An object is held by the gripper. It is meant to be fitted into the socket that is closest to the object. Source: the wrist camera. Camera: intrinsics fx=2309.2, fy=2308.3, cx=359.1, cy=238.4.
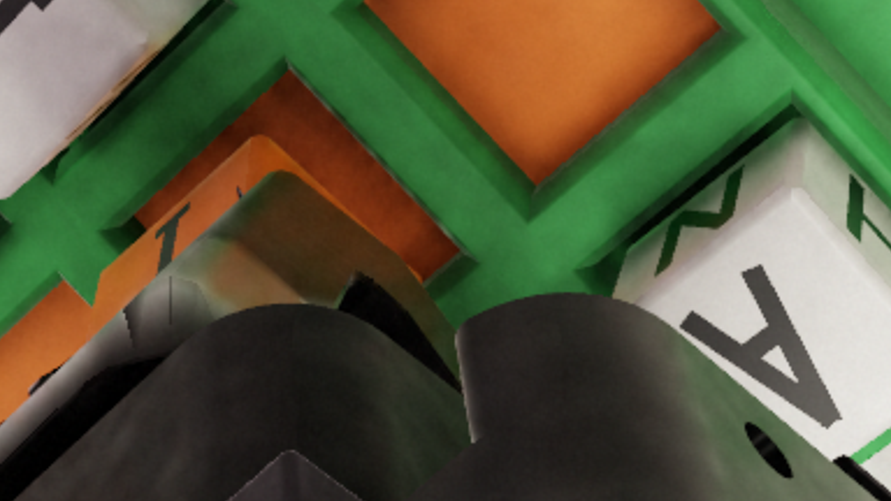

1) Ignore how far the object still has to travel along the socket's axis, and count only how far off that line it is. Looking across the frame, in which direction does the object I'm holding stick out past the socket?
To the left.
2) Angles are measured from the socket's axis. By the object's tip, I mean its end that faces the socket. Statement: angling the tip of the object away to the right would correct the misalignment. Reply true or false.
true
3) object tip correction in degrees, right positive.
12
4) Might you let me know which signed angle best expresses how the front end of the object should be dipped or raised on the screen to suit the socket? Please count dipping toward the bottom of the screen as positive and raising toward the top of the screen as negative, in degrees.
+8°
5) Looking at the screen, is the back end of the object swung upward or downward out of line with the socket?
downward
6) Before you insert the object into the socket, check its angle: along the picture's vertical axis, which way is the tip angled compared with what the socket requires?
Up
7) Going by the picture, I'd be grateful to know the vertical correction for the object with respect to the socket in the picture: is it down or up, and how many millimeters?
Up, 1.2 mm
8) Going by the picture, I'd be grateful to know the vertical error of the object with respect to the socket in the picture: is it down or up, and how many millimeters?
Down, 1.2 mm
